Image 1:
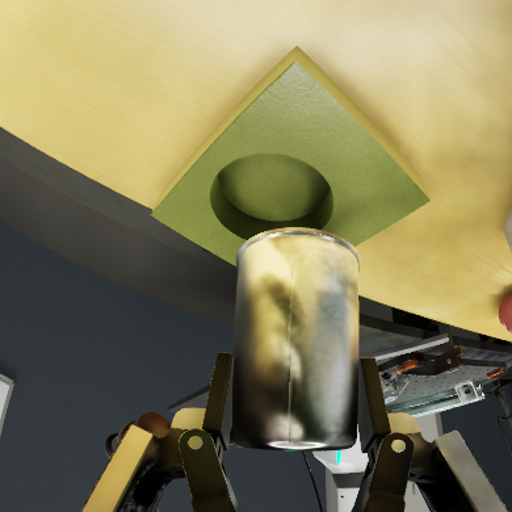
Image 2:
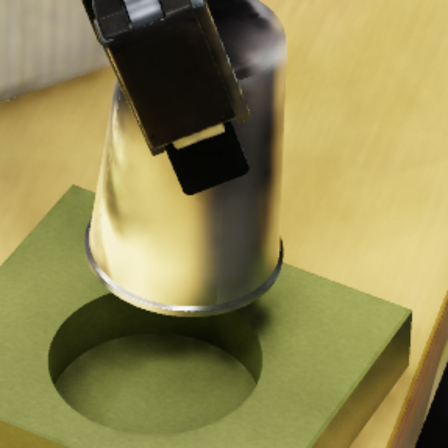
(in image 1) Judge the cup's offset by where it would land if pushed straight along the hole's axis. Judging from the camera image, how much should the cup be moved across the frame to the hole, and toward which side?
16.8 mm toward the left

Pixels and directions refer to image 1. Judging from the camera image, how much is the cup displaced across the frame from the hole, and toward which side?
16.8 mm toward the right

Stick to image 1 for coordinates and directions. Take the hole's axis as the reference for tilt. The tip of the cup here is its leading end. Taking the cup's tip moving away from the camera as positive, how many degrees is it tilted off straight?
-4°

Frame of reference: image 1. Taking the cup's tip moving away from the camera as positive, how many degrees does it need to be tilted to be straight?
4°

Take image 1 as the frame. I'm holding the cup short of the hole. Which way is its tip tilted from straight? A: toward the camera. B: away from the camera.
A

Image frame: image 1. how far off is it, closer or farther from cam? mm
farther, 12.7 mm
